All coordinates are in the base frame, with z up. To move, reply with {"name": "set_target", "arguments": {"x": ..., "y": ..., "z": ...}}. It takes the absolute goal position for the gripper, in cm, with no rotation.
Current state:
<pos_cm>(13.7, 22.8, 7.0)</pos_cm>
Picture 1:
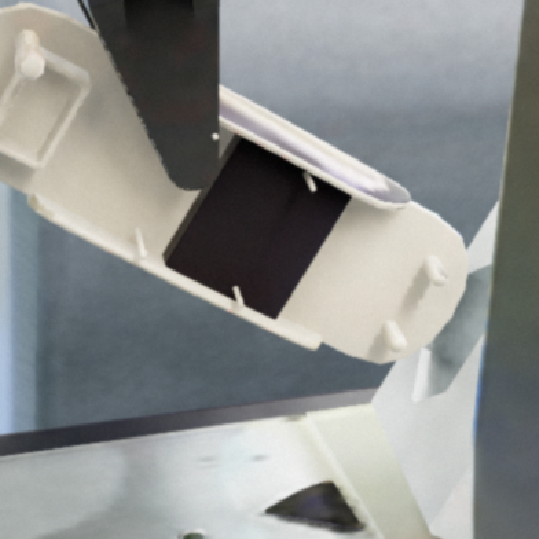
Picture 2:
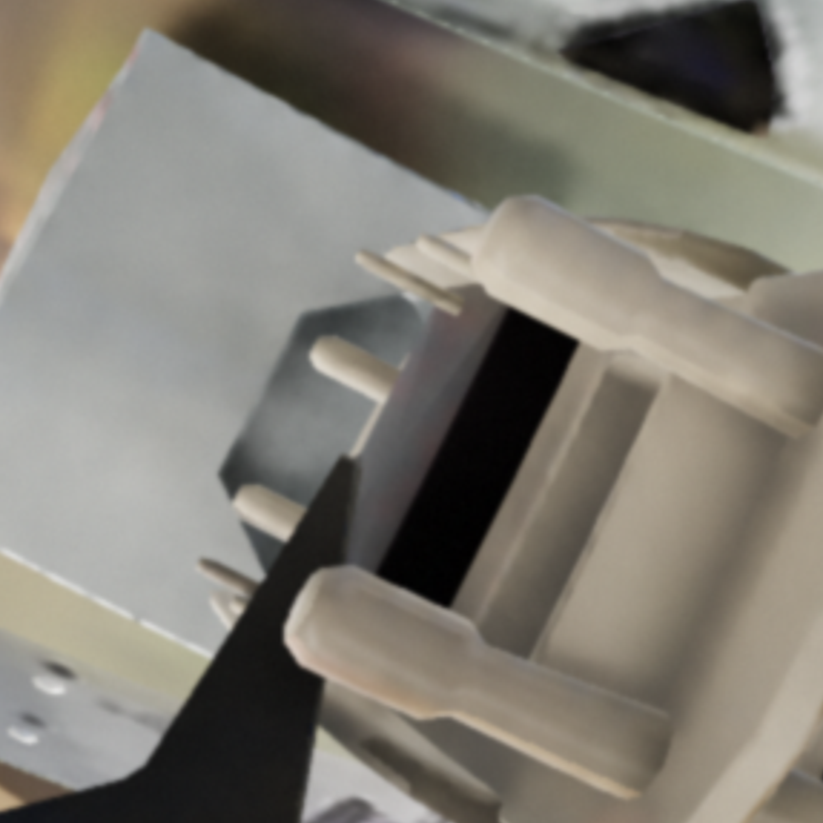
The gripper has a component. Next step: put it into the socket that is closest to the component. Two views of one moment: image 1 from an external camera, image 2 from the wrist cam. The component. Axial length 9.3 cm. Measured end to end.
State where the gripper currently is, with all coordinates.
(13.7, 22.8, 7.0)
